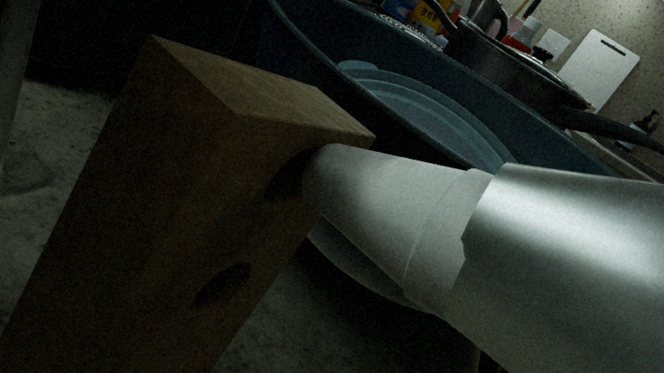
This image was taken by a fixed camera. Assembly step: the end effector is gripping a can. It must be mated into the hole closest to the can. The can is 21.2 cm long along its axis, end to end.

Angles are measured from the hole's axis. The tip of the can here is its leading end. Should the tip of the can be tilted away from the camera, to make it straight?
No
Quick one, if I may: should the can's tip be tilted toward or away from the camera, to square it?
Toward
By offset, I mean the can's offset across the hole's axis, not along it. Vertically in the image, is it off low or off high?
High
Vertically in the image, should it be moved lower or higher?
Lower
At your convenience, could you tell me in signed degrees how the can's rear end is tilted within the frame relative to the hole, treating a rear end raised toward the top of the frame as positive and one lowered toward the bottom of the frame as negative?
+15°
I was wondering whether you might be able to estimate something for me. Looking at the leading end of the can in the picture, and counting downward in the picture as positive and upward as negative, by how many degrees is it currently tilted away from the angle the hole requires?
+15°
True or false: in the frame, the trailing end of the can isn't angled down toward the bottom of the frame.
True
